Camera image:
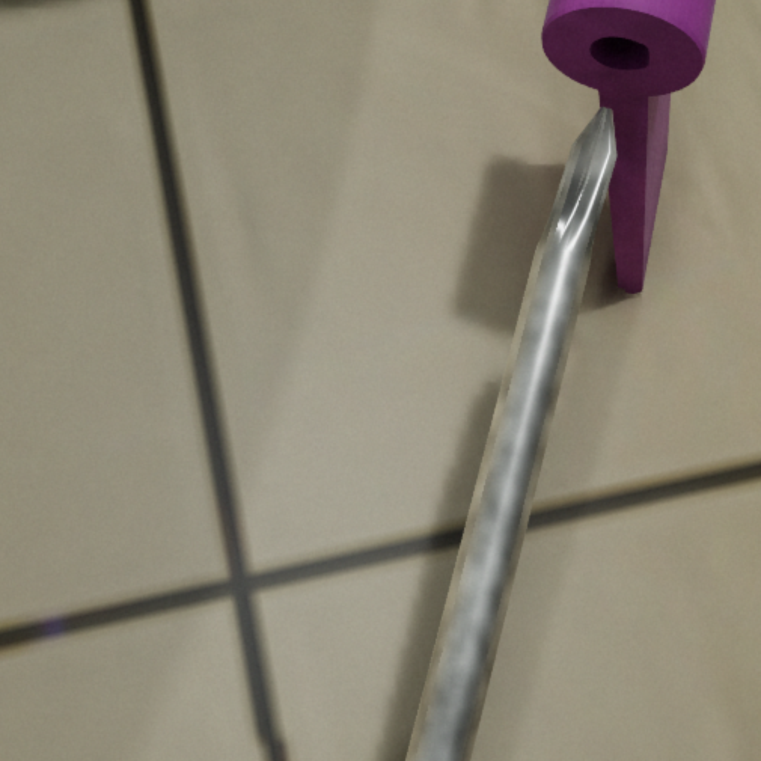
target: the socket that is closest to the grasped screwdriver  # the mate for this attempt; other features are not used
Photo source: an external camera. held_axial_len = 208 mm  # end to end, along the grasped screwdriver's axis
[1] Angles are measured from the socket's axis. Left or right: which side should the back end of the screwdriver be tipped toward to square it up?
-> Right
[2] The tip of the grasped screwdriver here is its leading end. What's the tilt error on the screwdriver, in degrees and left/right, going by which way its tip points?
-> 2° right
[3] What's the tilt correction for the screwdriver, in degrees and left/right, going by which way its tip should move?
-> 2° left
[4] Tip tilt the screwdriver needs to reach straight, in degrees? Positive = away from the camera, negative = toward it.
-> +12°
